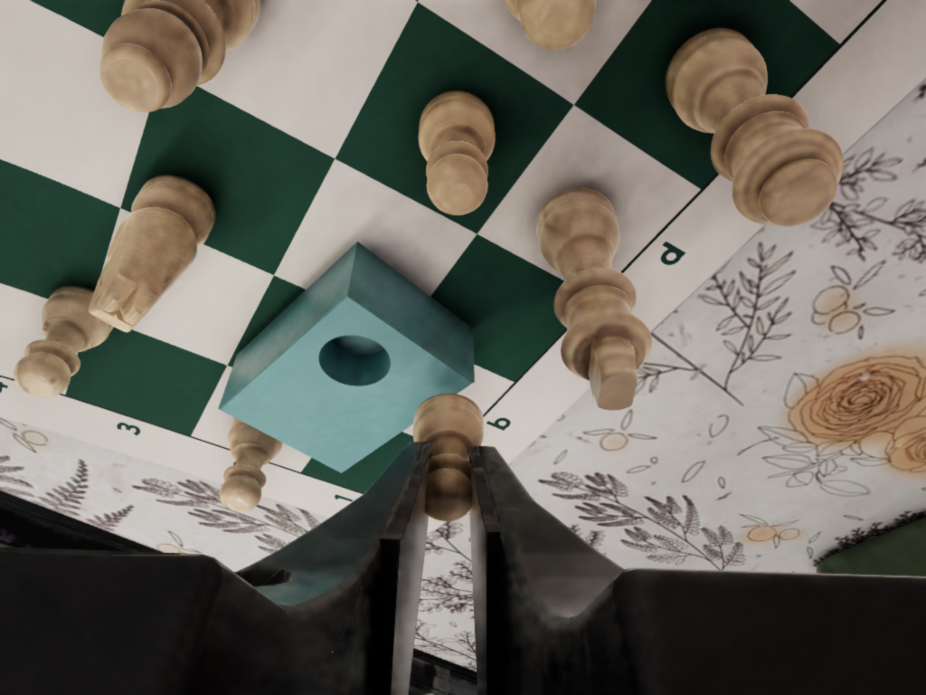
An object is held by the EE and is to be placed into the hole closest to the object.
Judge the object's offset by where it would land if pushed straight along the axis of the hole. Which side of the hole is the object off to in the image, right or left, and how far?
Right, 23.3 mm
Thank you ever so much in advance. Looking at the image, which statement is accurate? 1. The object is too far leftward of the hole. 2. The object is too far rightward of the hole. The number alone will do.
2
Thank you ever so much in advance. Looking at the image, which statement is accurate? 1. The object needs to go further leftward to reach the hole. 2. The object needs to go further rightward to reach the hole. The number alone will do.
1
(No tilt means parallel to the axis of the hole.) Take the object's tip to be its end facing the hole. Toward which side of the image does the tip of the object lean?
Right
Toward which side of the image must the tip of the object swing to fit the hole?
Left
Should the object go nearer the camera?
Yes
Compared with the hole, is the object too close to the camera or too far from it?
Too far
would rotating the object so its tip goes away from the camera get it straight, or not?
no
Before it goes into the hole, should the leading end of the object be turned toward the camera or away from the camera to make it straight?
toward
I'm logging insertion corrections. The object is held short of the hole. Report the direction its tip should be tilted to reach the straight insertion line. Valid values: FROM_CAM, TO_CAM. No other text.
TO_CAM
